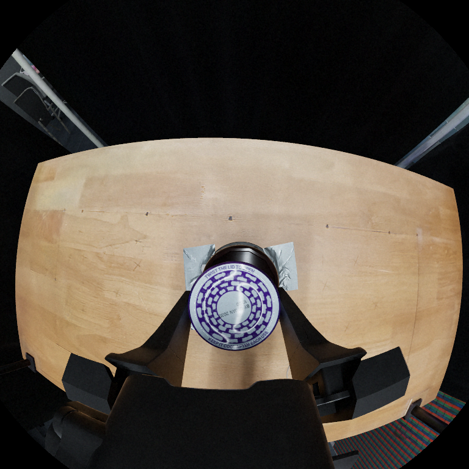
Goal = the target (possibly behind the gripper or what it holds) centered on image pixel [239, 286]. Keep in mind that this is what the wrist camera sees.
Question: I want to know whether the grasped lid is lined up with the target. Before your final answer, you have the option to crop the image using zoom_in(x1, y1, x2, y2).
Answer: zoom_in(150, 210, 340, 400)
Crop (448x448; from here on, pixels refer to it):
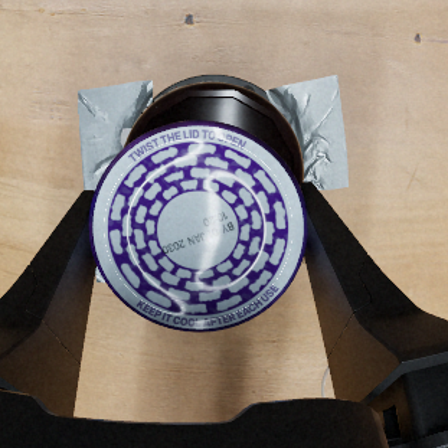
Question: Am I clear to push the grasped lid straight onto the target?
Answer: No. Shift the grasped lid 3.7 mm to the right and 14.1 mm toward the top of the picture. Then slide it straight on.
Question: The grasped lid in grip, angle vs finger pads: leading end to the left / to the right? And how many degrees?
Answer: 0 deg
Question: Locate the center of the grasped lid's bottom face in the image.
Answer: [198, 226]
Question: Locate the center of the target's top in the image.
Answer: [210, 179]
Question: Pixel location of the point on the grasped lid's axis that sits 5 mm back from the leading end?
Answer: [197, 228]
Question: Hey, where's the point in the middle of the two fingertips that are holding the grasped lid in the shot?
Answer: [192, 197]
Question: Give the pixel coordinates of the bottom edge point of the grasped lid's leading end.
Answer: [198, 324]
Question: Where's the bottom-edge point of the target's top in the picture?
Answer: [210, 267]
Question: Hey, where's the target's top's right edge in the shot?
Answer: [301, 177]
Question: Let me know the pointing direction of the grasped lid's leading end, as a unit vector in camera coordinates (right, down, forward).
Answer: [0.03, 0.19, 0.98]
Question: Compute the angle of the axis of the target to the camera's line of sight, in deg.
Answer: 5
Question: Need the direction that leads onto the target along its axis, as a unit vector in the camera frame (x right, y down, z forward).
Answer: [0.04, 0.17, 0.98]
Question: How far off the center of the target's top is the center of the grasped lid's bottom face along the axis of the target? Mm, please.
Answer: Can't tell exactly from nearly end-on: roughly 0 to 15 mm. A look from the side would help.
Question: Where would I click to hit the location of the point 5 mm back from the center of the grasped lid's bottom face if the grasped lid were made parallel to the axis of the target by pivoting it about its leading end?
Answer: [197, 229]
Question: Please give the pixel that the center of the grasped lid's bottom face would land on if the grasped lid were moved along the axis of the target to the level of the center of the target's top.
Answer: [199, 222]
